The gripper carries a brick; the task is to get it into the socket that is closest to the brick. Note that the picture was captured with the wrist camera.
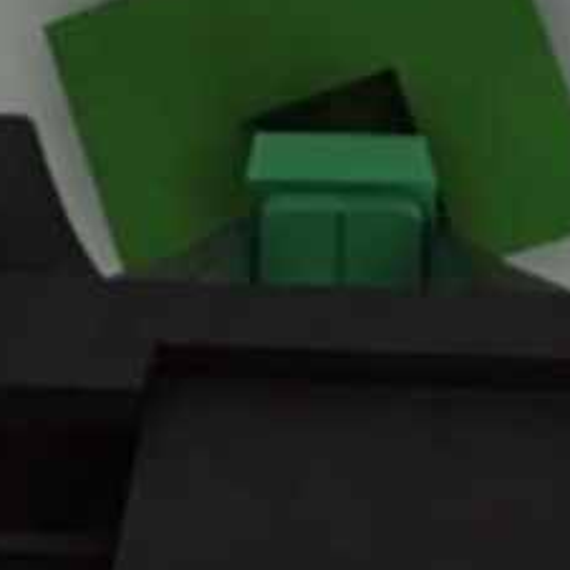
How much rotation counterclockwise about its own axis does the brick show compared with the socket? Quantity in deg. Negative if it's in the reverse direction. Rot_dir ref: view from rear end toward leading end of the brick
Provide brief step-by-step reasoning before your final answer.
Across its leading end, its midline runs from (255, 212) to (422, 217)
Matched to the socket, that would run from (261, 242) to (416, 187)
So it's rolled about 22° clockwise
=> -22

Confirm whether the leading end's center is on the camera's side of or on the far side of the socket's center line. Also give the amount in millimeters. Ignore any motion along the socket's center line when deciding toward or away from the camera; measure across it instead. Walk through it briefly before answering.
Leading end at (338, 215), socket at (343, 176)
Gap along the axis ≈ 11.7 mm
Pushed straight in, it lands at (343, 194)
Its miss has a component of 16.9 px away from the camera
Scale that way ≈ 4.94 px/mm
Offset = 16.9 / 4.94 = 3.4 mm
=> far side, 3.4 mm

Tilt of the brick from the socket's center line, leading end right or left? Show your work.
Leading end at (338, 215)
20 mm back along its center line: (339, 274)
If it were straight, that would be at (328, 258)
The difference has a component of 13.7 px right
At about 6.03 px/mm, that's 13.7 / 6.03 = 2.3 mm
Its rear end leans asin(2.3 / 20) = 7° that way, so its leading end points left
=> left

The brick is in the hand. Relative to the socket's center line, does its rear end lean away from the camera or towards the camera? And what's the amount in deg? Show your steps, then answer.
If it were straight, the brick would be seen about 20° from end-on
It's seen about 27° from end-on
Its rear end leans 27 - 20 = 7° away from the camera, so its leading end points towards the camera
=> away, 7°

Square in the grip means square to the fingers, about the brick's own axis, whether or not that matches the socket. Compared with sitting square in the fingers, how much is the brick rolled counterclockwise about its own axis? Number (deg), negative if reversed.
0
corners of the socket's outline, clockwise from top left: (235, 122), (392, 67), (454, 233), (293, 286)
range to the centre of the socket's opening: 18.5 cm
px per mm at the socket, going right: 4.9
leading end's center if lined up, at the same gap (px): (338, 196)
